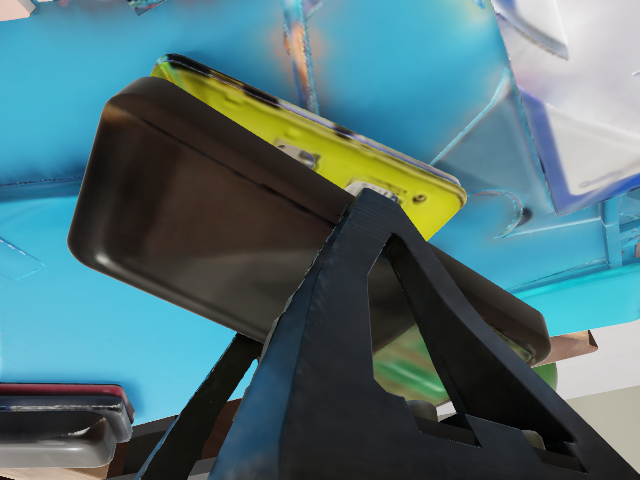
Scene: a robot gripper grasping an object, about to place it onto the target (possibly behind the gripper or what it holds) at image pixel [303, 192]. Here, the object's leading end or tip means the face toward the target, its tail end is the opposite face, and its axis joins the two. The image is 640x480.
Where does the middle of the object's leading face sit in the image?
(315, 272)
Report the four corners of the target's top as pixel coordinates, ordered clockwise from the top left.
(154, 58), (476, 194), (393, 274), (117, 190)
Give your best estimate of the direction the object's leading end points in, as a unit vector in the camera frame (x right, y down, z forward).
[0.15, -0.69, 0.71]
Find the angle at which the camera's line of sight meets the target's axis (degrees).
43
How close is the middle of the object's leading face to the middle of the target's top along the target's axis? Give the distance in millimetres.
37.1 mm
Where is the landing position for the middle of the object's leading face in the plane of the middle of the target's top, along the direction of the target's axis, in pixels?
(310, 191)
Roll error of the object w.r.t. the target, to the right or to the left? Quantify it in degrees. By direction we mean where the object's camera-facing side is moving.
4° right
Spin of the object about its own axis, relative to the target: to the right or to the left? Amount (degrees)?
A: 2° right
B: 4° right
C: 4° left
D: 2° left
B
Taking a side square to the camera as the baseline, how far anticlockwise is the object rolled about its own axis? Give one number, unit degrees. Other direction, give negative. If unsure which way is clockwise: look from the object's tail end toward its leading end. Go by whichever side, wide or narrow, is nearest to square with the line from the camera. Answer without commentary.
-25
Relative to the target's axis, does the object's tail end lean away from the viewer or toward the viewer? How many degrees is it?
5° toward
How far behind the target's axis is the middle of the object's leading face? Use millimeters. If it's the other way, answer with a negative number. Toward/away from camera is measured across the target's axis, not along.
-0.4
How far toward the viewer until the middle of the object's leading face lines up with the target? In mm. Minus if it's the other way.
-0.4
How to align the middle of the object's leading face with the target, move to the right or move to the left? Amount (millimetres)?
2.6 mm left
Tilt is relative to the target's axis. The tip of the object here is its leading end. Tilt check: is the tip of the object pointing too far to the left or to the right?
right
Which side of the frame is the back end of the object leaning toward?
Left
